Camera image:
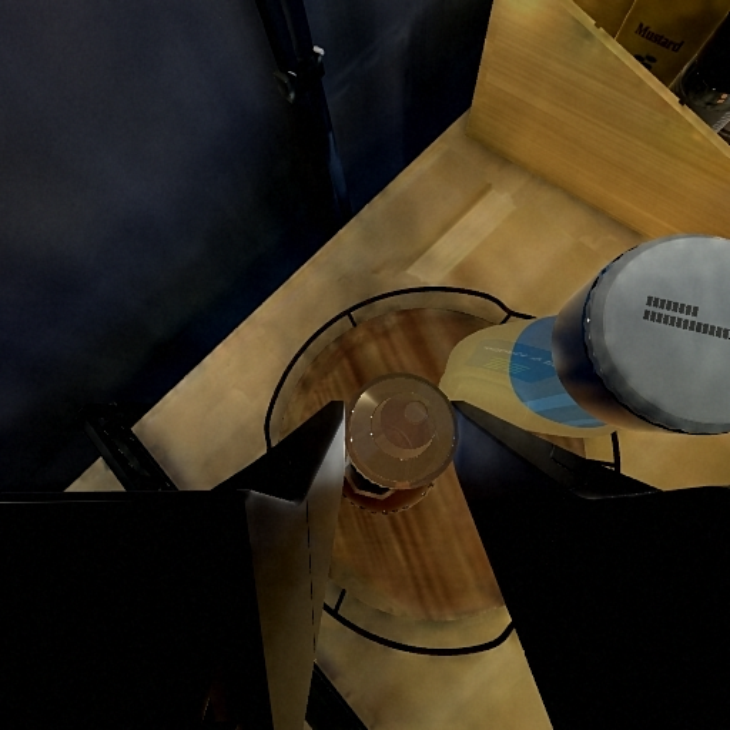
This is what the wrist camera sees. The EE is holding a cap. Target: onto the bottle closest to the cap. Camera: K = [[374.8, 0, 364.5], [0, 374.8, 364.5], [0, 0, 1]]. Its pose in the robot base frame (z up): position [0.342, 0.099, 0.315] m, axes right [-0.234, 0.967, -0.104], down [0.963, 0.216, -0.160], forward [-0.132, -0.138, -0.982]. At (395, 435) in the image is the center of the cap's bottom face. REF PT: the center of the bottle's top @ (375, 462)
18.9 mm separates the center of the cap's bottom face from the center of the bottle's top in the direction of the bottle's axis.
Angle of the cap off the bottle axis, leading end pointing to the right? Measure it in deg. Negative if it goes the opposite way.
-8
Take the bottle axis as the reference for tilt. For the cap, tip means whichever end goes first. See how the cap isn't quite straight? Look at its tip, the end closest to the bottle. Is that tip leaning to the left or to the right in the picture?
Left
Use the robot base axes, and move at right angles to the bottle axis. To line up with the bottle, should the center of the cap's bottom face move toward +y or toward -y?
-y
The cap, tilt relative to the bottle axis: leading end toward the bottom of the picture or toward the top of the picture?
Down
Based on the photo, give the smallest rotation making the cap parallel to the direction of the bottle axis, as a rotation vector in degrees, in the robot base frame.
[6, 10, 0]
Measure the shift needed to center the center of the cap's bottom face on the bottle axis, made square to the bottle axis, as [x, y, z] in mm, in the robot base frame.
[11.1, -4.7, 0.0]
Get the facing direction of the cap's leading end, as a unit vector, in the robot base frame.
[0.17, -0.10, -0.98]
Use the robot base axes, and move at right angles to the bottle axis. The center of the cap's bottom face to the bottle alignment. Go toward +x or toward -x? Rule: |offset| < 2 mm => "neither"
+x
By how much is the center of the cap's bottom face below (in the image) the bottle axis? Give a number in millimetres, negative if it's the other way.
-9.6
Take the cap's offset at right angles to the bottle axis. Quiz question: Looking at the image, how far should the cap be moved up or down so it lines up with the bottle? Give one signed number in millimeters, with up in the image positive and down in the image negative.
-9.6 mm
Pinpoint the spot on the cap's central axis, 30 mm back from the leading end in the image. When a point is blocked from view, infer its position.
(409, 419)
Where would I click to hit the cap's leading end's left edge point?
(343, 434)
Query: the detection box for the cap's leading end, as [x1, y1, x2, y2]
[343, 385, 446, 489]
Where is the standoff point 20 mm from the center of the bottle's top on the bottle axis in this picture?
(370, 468)
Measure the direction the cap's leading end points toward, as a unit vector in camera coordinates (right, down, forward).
[-0.03, 0.30, 0.95]
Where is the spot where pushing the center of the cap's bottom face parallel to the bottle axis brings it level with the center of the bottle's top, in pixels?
(396, 433)
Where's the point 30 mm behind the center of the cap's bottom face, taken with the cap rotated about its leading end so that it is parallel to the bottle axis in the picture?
(391, 438)
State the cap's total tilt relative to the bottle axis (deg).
11°
